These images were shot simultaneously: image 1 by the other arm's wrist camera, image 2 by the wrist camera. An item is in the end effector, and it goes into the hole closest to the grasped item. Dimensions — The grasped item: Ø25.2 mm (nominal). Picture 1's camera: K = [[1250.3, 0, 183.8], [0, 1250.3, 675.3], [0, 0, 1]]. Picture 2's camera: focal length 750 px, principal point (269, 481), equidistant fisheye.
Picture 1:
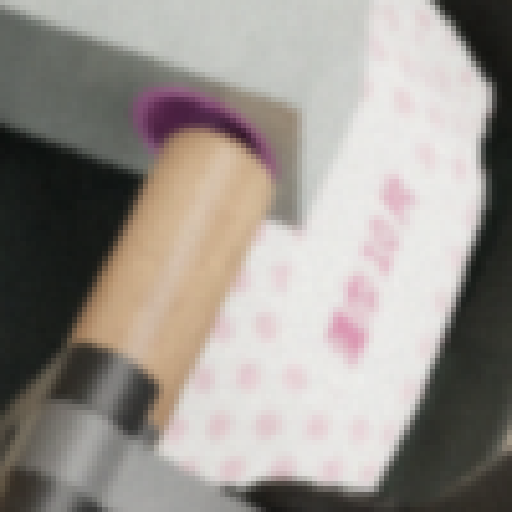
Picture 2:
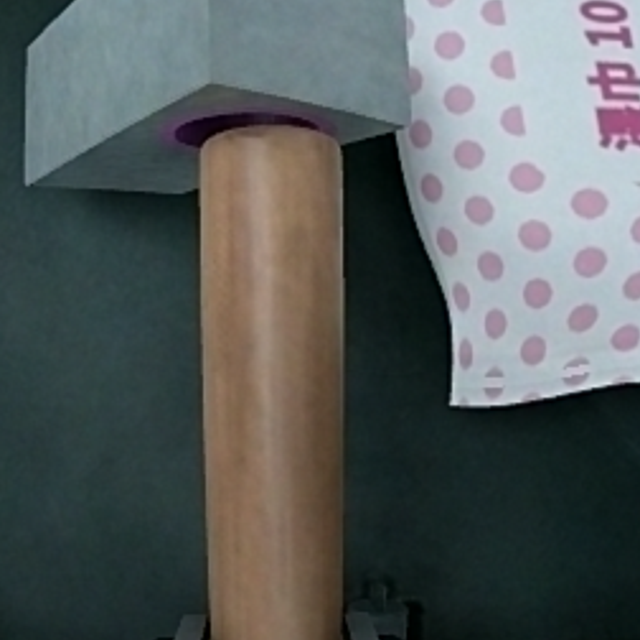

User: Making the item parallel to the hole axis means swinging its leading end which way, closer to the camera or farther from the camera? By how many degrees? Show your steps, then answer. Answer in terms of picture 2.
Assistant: If it were straight, the item would be seen about 76° from end-on
It's seen about 74° from end-on
Its back end leans 76 - 74 = 2° closer to the camera, so its leading end points farther from the camera
So: 2° closer
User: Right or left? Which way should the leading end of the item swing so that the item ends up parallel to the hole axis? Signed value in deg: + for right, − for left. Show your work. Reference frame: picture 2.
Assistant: Leading end at (270, 141)
50 mm back along its center line: (273, 416)
If it were straight, that would be at (276, 416)
The difference has a component of 2.5 px left
At about 5.55 px/mm, that's 2.5 / 5.55 = 0.5 mm
Its back end leans asin(0.5 / 50) = 1° that way, so its leading end points right
So: -1
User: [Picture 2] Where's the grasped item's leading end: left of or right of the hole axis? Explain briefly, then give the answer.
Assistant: Leading end at (270, 141), hole at (247, 133)
Gap along the axis ≈ 2.5 mm
Pushed straight in, it lands at (270, 128)
Its miss has a component of 22.9 px right
Scale that way ≈ 5.5 px/mm
Offset = 22.9 / 5.5 = 4.2 mm
So: right
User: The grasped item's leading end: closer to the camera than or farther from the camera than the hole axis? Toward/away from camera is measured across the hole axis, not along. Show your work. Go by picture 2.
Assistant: Picture 2: leading end at (270, 141), hole at (247, 133)
Picture 1: leading end at (221, 166), hole at (204, 144)
Let g be the gap along the axis, d the offset away from picture 2's camera, and s the offset to the right in picture 2
s ≈ 4.2 mm
In picture 2 it looks 1.6 mm out along the axis: 0.97 g + 0.26 d = 1.6
In picture 1 it looks 5.1 mm across the axis (right is positive): -0.57 d + 0.82 s = 5.1
Solving: g = 2.4 mm, d = -2.9 mm
So: closer
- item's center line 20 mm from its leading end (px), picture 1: (183, 247)
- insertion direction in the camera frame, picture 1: [0.41, -0.90, 0.15]
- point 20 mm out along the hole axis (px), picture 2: (249, 238)
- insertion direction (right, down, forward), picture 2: [-0.02, -0.98, -0.20]
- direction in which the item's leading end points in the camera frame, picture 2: [-0.01, -0.98, -0.18]
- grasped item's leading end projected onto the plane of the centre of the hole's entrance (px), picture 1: (226, 156)
